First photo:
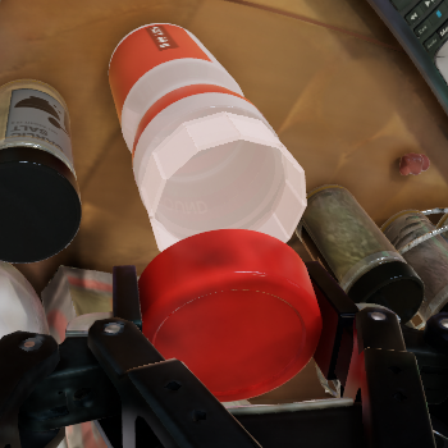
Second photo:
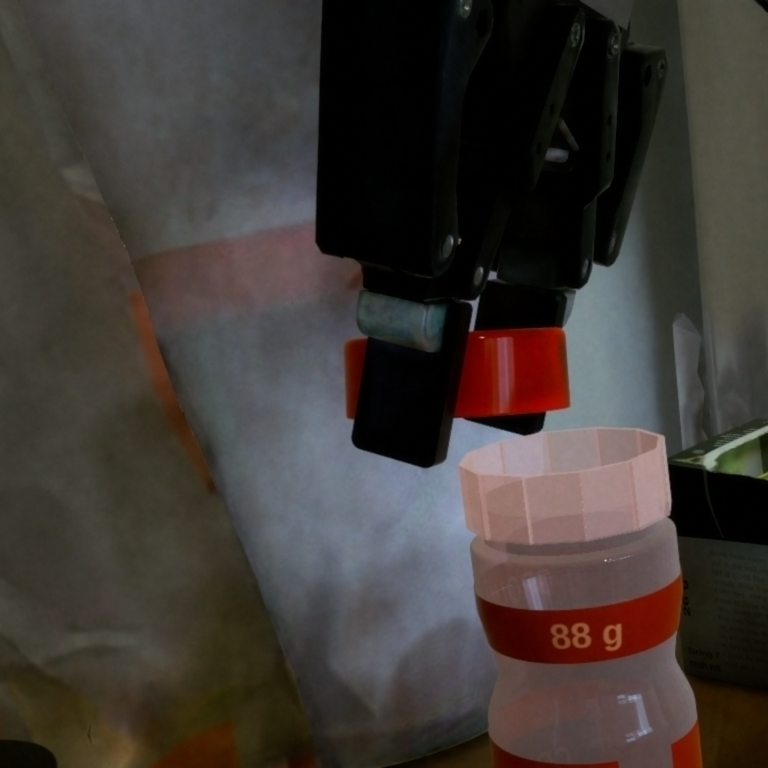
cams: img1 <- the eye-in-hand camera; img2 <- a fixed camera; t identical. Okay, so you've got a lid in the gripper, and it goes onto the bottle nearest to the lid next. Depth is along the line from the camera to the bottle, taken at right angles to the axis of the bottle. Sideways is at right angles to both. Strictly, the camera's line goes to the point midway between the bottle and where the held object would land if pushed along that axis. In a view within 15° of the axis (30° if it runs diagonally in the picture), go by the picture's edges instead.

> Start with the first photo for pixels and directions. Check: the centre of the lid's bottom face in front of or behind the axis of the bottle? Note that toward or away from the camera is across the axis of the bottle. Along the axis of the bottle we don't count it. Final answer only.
behind

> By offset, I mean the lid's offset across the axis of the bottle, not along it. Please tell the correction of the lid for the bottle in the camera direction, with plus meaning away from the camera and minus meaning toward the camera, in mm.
-22.9 mm
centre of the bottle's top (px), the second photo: (561,450)
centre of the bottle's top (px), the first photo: (231,210)
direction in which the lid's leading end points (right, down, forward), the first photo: [0.05, -0.60, 0.80]
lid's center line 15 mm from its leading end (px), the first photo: (228,336)
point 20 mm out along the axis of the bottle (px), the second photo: (551,366)

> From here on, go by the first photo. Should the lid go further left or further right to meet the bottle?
right

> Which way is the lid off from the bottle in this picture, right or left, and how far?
Left, 13.4 mm
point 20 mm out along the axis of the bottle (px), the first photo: (253,253)
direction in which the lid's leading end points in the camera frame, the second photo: [0.06, 1.00, 0.02]
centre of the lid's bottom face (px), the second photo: (458,412)

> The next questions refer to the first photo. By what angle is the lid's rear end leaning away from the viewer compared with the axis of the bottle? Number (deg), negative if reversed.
-4

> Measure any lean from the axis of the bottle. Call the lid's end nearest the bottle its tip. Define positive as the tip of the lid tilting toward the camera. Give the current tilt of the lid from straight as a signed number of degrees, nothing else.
-4
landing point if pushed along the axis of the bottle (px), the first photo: (214,280)
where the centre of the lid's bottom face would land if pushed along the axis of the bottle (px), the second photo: (463,451)
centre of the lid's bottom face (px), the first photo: (222,300)
